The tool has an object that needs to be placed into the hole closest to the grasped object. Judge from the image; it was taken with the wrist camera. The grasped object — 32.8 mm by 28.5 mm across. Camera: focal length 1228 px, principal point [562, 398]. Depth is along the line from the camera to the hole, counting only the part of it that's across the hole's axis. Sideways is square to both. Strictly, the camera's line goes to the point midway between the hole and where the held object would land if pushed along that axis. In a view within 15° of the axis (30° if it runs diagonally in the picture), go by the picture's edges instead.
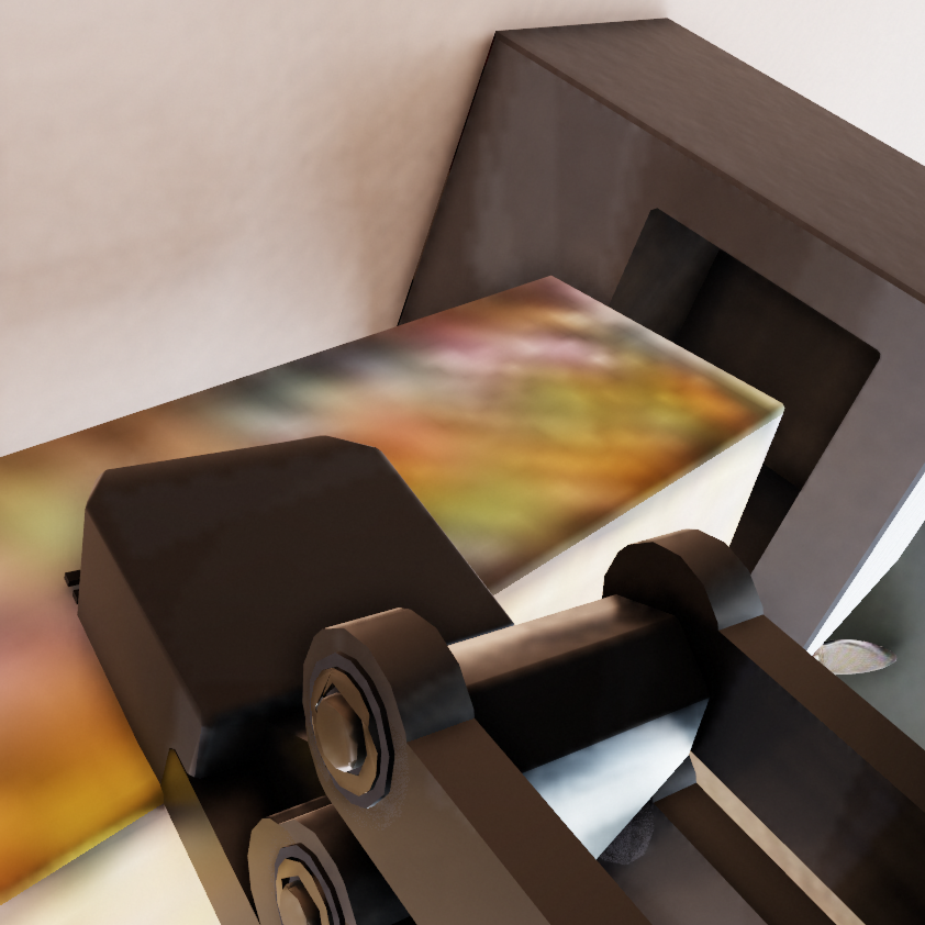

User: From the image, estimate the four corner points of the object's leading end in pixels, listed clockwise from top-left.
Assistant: [546, 272], [788, 406], [682, 671], [477, 530]
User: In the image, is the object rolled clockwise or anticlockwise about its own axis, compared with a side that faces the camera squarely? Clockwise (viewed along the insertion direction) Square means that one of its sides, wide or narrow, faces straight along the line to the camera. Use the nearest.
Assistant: anticlockwise
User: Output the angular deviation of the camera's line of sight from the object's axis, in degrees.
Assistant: 39
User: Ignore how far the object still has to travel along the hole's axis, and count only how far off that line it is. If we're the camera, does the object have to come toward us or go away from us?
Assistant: toward us
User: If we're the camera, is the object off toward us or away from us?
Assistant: away from us
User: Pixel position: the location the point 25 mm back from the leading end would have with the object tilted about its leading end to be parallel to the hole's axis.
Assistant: [464, 570]
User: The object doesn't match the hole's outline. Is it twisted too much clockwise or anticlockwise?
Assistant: anticlockwise
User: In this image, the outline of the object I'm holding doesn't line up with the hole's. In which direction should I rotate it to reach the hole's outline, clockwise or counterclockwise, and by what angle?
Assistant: Clockwise, 7°.
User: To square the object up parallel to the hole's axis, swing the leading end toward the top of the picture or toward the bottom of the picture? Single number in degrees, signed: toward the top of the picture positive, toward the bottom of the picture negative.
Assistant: +1
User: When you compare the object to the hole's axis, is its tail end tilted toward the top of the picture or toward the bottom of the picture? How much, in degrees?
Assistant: 1° up
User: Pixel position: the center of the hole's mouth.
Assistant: [698, 402]
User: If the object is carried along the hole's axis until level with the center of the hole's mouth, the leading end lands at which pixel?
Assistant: [687, 430]
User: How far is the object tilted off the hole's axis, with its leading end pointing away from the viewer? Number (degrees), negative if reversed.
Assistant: -1
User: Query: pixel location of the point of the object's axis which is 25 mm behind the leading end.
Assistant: [456, 566]
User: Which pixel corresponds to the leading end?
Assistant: [615, 475]
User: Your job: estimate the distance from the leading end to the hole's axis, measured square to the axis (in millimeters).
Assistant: 3.7
